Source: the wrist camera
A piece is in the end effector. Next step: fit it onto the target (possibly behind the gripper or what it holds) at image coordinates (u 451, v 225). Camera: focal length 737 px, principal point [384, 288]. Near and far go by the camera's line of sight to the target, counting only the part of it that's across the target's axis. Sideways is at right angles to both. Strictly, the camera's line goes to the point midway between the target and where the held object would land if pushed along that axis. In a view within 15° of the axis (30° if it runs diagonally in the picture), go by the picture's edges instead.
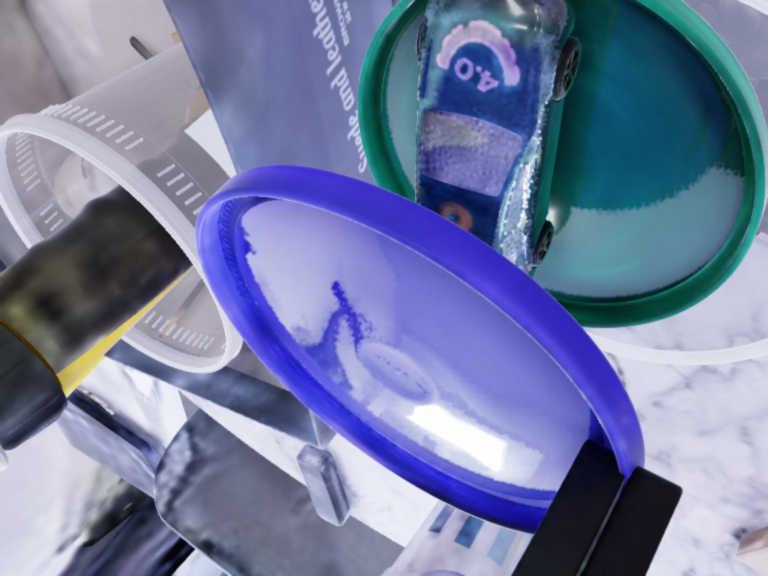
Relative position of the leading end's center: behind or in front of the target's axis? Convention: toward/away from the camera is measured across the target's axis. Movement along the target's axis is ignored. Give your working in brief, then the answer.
Leading end at [409, 353], target at [451, 225]
Gap along the axis ≈ 24.8 mm
Pushed straight on, it lands at [471, 267]
Its miss has a component of 20.7 px away from the viewer
Scale that way ≈ 3.33 px/mm
Offset = 20.7 / 3.33 = 6.2 mm
=> behind

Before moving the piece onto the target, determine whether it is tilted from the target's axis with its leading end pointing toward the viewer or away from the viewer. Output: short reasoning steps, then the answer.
If it were straight, the piece would be seen about 59° from end-on
It's seen about 66° from end-on
Its back end leans 66 - 59 = 7° away from the viewer, so its leading end points toward the viewer
=> toward

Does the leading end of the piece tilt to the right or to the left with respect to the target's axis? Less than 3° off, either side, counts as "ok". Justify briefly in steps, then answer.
Leading end at [409, 353]
10 mm back along its center line: [377, 395]
If it were straight, that would be at [379, 394]
The difference has a component of 0.4 px to the left
At about 5.8 px/mm, that's 0.4 / 5.8 = 0.1 mm
Its back end leans asin(0.1 / 10) = 1° that way, so its leading end points to the right
=> ok

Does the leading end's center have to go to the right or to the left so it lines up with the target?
left
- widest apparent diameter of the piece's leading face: 507 px
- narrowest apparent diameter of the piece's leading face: 217 px
